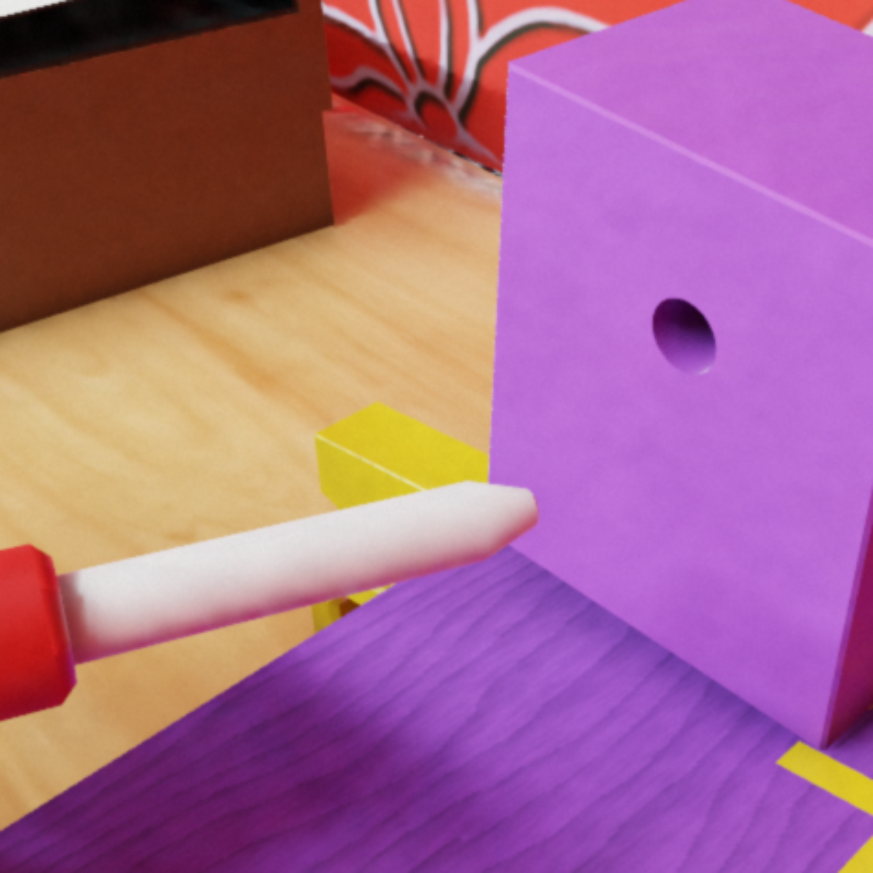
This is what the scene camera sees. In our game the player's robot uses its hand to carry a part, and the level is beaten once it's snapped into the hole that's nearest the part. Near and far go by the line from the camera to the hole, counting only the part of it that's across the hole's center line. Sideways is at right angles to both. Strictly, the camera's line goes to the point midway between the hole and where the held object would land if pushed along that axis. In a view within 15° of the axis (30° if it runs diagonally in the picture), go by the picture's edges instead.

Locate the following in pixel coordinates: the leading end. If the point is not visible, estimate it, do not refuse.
(533, 506)
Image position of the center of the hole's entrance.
(683, 336)
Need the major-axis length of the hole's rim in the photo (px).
83 px
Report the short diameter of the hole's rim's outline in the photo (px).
56 px
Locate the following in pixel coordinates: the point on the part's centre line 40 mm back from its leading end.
(101, 611)
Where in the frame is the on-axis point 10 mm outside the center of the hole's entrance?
(625, 370)
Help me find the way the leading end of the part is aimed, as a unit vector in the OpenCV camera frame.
[0.86, -0.17, 0.49]
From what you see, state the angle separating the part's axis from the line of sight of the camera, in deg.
73°
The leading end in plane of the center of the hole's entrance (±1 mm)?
no
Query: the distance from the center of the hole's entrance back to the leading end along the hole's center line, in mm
31 mm
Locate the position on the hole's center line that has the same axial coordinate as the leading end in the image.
(487, 450)
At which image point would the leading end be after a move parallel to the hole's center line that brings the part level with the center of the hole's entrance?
(725, 385)
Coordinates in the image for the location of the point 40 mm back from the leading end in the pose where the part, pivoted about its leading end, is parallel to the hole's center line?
(185, 726)
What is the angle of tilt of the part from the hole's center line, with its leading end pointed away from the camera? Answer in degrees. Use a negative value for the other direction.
-17
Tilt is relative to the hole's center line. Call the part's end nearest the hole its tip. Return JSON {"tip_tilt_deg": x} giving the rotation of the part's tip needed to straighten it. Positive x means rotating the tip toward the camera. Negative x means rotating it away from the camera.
{"tip_tilt_deg": -17}
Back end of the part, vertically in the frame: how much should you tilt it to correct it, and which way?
18°, down
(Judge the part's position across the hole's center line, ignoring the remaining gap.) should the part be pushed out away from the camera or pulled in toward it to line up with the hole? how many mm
pushed out away from the camera, 2 mm
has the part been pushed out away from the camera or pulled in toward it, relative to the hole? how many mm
pulled in toward the camera, 2 mm
